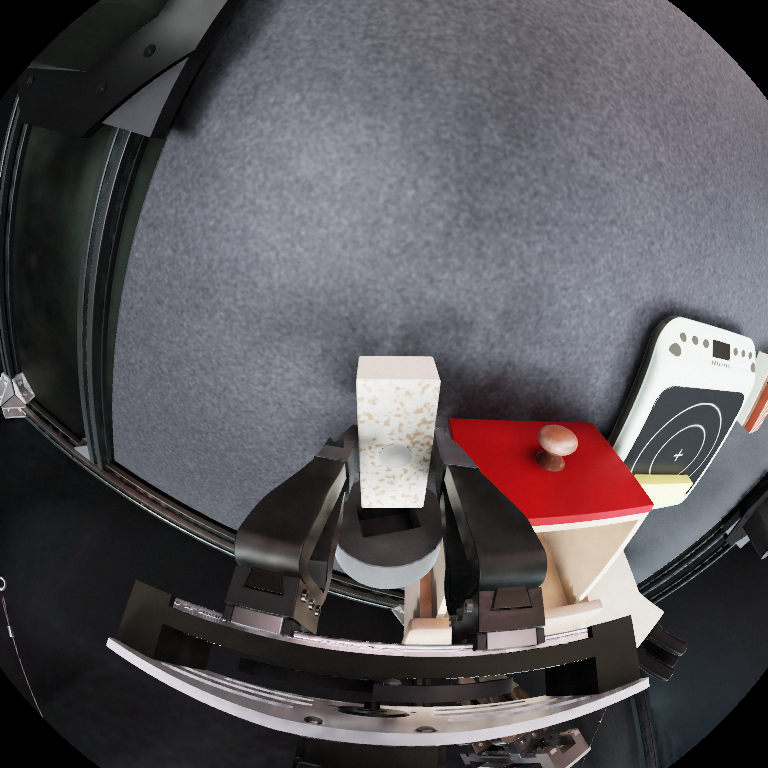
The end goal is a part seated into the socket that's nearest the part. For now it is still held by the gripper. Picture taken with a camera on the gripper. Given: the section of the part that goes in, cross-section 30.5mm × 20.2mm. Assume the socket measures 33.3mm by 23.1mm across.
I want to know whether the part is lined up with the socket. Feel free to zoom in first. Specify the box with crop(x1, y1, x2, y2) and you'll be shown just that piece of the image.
crop(280, 370, 550, 640)
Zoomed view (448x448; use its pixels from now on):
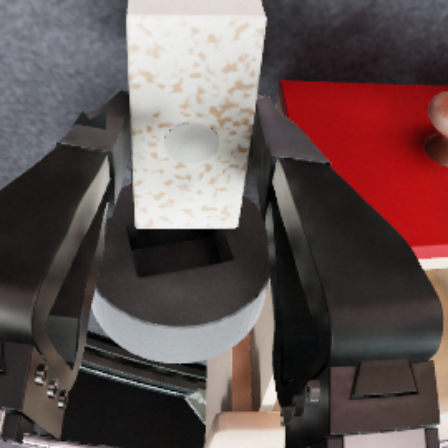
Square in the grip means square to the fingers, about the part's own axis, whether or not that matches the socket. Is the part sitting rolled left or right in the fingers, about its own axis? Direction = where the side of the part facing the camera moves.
Right
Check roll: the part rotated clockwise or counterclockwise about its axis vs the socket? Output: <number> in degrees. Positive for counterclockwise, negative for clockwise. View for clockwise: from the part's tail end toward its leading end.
-12.3
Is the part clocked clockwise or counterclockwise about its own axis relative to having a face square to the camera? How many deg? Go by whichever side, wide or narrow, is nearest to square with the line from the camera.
3.9 degrees counterclockwise
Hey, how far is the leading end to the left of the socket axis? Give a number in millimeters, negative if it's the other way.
-2
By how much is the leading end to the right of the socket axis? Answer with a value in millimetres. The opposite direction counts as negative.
2
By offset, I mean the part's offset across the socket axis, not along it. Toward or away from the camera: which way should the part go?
Away from the camera
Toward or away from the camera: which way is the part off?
Toward the camera
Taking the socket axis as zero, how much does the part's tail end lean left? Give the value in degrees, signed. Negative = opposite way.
0.2
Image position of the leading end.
(185, 204)
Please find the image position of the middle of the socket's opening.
(178, 243)
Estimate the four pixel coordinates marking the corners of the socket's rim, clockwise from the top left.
(125, 225), (215, 210), (234, 260), (137, 278)
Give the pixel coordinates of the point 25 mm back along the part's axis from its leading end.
(188, 147)
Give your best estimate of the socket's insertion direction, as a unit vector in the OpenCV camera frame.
[-0.02, 0.86, 0.52]
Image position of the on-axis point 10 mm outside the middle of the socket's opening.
(179, 225)
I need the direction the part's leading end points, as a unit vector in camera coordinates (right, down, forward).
[-0.01, 0.86, 0.51]
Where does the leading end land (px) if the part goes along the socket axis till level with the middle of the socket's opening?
(183, 249)
